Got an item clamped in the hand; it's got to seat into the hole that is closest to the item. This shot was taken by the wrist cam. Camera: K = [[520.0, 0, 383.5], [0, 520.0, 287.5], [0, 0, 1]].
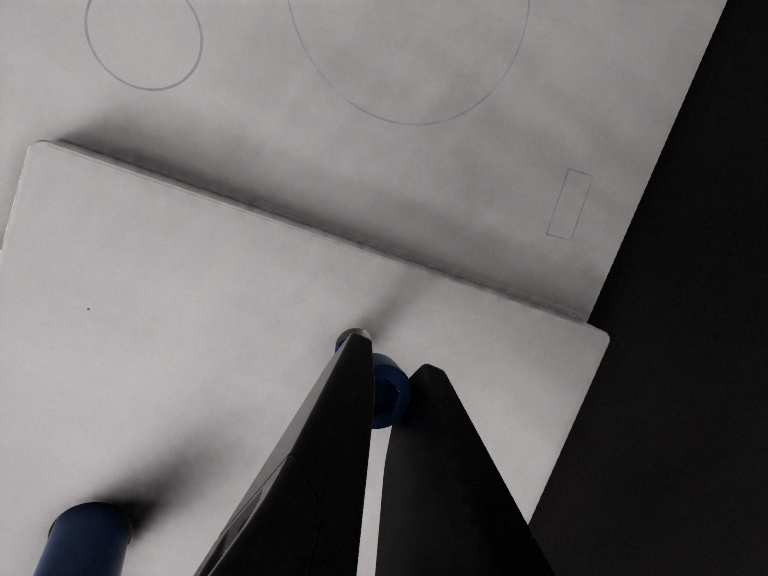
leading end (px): [350, 353]
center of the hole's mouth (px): [354, 346]
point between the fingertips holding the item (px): [378, 363]
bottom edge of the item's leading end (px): [351, 369]
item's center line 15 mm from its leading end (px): [364, 373]
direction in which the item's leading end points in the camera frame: [-0.26, -0.16, 0.95]
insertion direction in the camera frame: [-0.31, -0.25, 0.92]
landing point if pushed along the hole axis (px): [347, 348]
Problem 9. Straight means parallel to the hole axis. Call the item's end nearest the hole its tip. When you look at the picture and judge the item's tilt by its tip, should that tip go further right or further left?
The tip should go further left.
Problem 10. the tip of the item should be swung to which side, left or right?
left
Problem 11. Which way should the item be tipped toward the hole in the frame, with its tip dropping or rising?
rising
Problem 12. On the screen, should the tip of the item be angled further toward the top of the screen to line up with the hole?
Yes
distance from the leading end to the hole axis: 1.7 mm
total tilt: 6°
